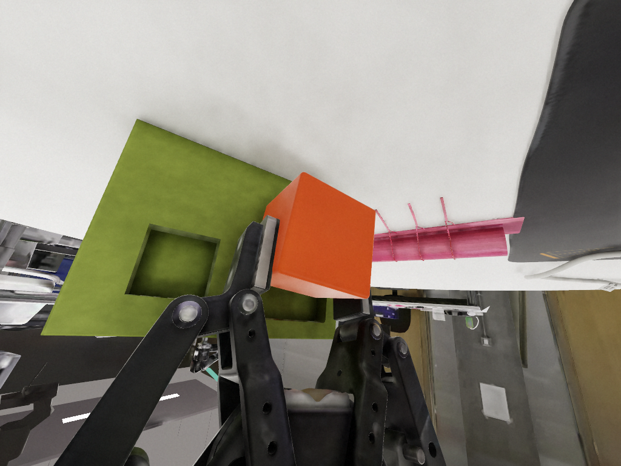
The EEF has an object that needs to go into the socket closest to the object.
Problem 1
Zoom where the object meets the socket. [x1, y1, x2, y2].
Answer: [130, 90, 390, 350]
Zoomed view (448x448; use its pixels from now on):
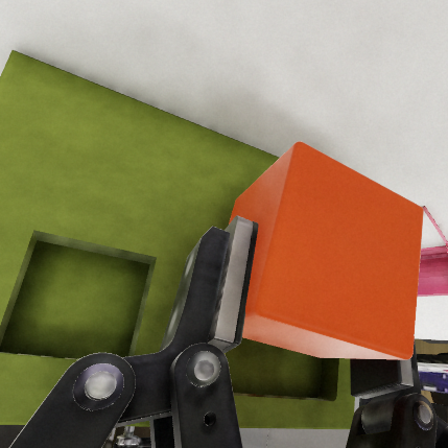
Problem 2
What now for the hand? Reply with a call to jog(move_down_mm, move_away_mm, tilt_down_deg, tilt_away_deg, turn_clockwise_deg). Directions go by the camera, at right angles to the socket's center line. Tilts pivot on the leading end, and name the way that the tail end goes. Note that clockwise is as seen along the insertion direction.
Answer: jog(20.9, 5.7, 1, 1, -6)
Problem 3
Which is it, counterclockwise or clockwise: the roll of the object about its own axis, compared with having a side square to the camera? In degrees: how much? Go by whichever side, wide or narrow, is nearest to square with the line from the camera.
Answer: Clockwise, 36°
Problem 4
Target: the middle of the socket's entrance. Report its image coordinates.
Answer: (290, 331)
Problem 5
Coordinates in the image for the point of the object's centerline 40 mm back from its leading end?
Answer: (337, 256)
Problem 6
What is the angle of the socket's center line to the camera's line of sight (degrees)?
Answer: 29°
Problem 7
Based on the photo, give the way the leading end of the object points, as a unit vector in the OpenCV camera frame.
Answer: [-0.52, 0.24, 0.82]
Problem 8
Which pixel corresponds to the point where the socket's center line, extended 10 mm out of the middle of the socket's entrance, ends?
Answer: (302, 330)
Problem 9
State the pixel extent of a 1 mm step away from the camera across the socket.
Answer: 2.2
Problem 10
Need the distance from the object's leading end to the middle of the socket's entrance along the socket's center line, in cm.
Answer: 0.89 cm
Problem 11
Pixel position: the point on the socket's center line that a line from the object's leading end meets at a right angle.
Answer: (301, 330)
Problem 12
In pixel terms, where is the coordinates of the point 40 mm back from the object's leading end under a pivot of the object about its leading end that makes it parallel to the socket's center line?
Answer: (339, 258)
